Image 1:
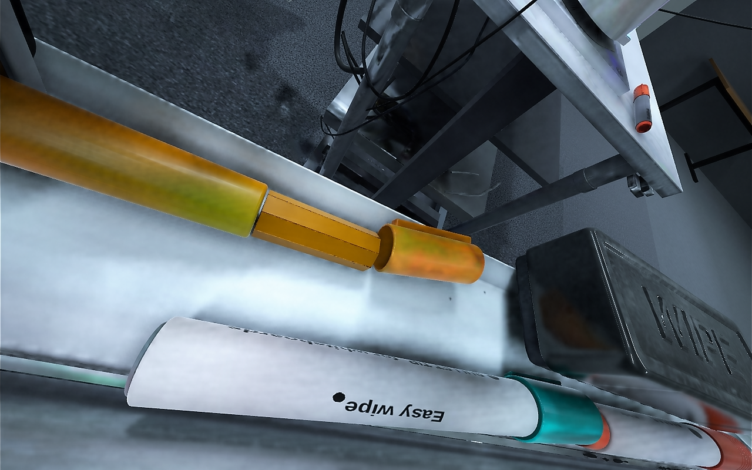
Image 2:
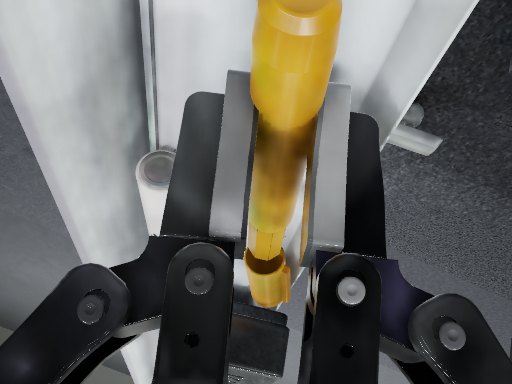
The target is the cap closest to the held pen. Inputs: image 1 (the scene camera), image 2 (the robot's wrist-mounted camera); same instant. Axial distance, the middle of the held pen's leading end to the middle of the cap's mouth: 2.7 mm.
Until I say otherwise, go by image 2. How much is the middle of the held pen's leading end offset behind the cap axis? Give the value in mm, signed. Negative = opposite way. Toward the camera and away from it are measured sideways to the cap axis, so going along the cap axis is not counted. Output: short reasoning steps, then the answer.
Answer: Image 2: leading end at (265, 243), cap at (264, 256)
Image 1: leading end at (369, 251), cap at (382, 247)
Let g be the gap along the axis, d the offset away from image 2's camera, and s the offset to the right in image 2
s ≈ 0.7 mm
In image 2 it looks 4.9 mm out along the axis: 0.4 g + 0.91 d = 4.9
In image 1 it looks 3.9 mm out along the axis: 0.91 g + 0.31 d + 0.28 s = 3.9
Solving: g = 2.6 mm, d = 4.2 mm
Final answer: 4.2
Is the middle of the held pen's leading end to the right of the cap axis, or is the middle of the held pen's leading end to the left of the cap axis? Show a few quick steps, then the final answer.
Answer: Leading end at (265, 243), cap at (264, 256)
Gap along the axis ≈ 2.7 mm
Pushed straight in, it lands at (265, 246)
Its miss has a component of 1.7 px to the right
Scale that way ≈ 2.54 px/mm
Offset = 1.7 / 2.54 = 0.7 mm
Final answer: Right
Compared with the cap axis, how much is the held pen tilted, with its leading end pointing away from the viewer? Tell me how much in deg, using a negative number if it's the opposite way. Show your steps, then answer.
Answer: Leading end at (265, 243)
50 mm back along its center line: (272, 194)
If it were straight, that would be at (260, 175)
The difference has a component of 19.0 px toward the viewer
At about 2.76 px/mm, that's 19.0 / 2.76 = 6.9 mm
Its tail end leans asin(6.9 / 50) = 8° that way, so its leading end points away from the viewer
Final answer: 8
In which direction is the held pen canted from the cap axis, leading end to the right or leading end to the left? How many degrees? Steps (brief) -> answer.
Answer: Leading end at (265, 243)
50 mm back along its center line: (272, 194)
If it were straight, that would be at (260, 175)
The difference has a component of 10.6 px to the right
At about 3.23 px/mm, that's 10.6 / 3.23 = 3.3 mm
Its tail end leans asin(3.3 / 50) = 4° that way, so its leading end points to the left
Final answer: 4° left
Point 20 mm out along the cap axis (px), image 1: (322, 235)
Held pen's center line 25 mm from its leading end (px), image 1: (297, 225)
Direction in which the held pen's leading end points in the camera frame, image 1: [0.84, 0.33, 0.43]
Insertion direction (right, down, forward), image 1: [0.90, 0.20, 0.39]
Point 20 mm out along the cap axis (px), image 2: (262, 234)
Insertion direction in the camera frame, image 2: [0.05, 0.51, 0.86]
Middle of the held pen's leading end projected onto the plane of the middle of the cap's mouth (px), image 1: (376, 253)
